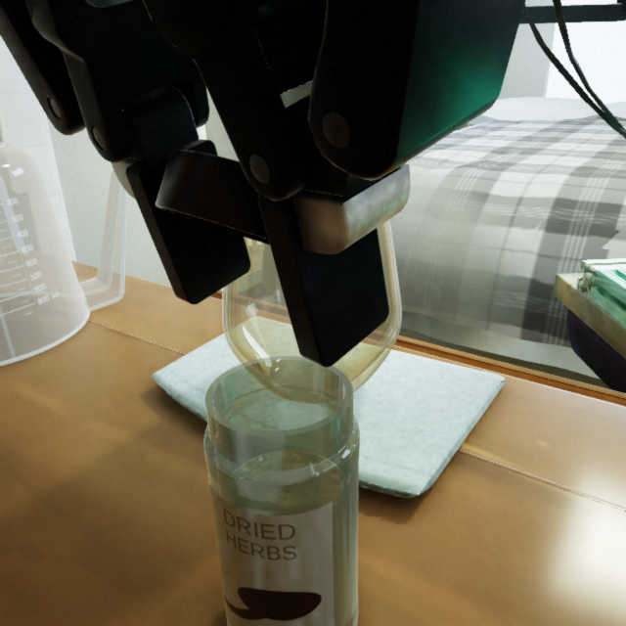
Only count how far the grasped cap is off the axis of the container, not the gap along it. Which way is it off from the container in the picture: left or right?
Left

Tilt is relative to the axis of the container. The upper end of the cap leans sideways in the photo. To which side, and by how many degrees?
Right, 21°

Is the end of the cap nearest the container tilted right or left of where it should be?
left

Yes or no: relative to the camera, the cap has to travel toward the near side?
No

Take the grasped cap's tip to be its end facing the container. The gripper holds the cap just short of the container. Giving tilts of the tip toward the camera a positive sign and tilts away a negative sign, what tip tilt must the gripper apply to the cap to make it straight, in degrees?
-18°
